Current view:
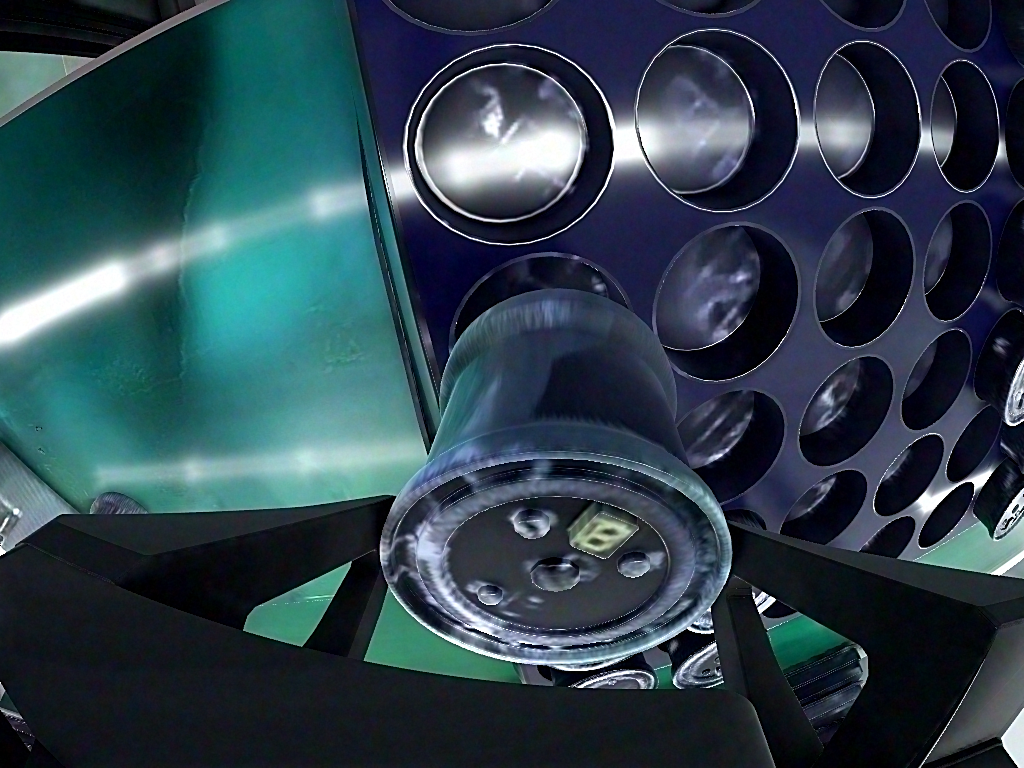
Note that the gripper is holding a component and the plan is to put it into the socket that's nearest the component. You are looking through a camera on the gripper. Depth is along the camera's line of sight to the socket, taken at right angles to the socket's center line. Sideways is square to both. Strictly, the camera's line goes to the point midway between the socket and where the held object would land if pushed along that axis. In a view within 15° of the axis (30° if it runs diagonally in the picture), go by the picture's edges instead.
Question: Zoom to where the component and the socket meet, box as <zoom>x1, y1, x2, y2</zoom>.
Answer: <zoom>220, 178, 810, 768</zoom>
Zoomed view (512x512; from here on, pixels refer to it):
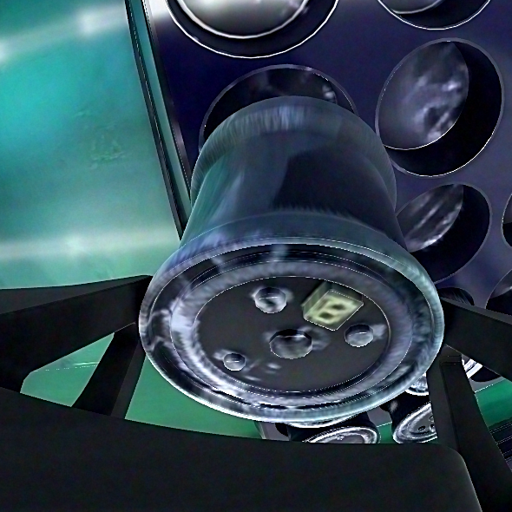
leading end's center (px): (293, 187)
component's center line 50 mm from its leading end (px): (292, 287)
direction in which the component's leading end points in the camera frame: [0.08, -0.52, 0.85]
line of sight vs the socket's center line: 25.0°
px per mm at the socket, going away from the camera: 2.0
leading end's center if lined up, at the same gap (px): (305, 196)
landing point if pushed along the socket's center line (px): (272, 135)
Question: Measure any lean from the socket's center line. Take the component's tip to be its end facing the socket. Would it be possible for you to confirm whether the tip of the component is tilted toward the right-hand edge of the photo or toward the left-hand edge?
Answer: It is tilted toward the right-hand edge.
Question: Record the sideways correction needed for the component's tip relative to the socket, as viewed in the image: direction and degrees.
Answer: Left, 12.0°
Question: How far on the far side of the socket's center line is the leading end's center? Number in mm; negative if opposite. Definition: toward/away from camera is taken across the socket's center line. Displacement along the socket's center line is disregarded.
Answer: -5.5
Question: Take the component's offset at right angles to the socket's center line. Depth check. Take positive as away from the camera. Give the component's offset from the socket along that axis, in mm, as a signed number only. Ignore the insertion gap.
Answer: -5.5
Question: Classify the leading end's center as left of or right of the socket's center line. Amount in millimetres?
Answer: left, 2.8 mm
